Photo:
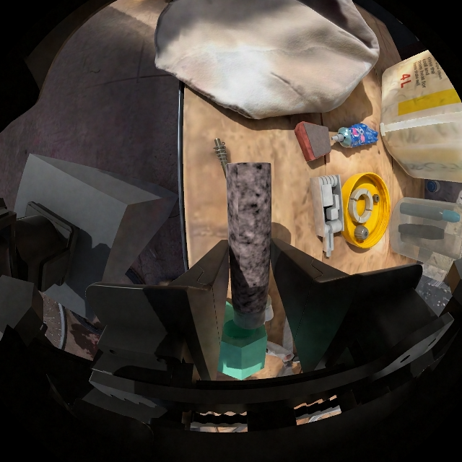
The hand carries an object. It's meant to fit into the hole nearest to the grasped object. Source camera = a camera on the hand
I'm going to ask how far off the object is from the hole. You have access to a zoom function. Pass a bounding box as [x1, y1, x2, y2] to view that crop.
[170, 160, 350, 340]
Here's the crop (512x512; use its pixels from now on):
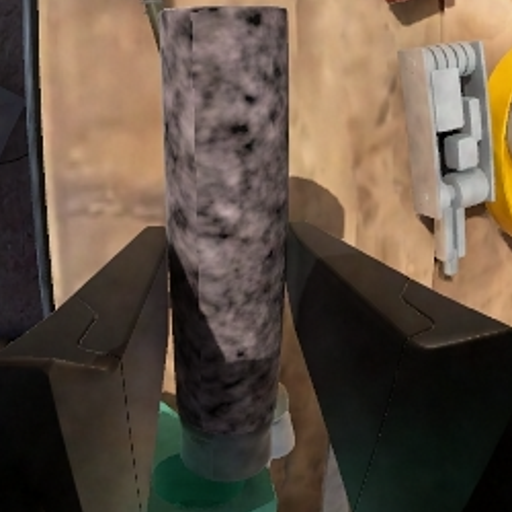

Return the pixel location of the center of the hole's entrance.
(198, 477)

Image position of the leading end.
(225, 452)

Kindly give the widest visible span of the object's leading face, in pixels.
92

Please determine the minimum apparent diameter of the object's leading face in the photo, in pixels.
62

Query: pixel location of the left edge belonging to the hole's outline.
(150, 477)

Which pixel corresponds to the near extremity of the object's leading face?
(226, 485)

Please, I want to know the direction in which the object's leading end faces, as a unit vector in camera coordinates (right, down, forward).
[0.04, 0.95, 0.30]

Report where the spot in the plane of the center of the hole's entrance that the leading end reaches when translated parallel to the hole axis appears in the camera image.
(225, 477)

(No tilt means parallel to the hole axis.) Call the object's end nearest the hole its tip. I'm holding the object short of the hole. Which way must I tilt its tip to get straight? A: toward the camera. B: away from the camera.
A

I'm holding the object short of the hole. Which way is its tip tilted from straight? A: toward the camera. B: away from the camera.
B

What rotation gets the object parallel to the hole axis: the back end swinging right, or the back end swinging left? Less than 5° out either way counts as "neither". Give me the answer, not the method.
neither
